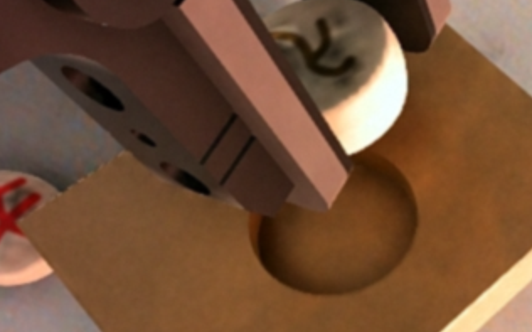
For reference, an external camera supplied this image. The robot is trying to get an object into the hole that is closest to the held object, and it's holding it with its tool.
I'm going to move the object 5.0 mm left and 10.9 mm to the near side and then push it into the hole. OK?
No. Tilt the object's tail end 9 degrees right and 8 degrees to the near side, pivoting on its leading end. Then make that move, and slide it straight in.
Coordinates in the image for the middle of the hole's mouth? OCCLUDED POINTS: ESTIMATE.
(333, 216)
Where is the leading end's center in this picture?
(333, 100)
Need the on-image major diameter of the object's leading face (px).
158
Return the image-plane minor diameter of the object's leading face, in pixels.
115
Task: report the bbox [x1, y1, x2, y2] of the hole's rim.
[248, 145, 417, 295]
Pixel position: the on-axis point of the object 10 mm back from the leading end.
(307, 53)
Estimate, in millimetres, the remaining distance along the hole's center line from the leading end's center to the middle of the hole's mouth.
14.9 mm
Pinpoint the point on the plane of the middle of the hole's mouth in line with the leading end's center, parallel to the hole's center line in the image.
(347, 153)
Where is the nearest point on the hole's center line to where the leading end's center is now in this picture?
(317, 170)
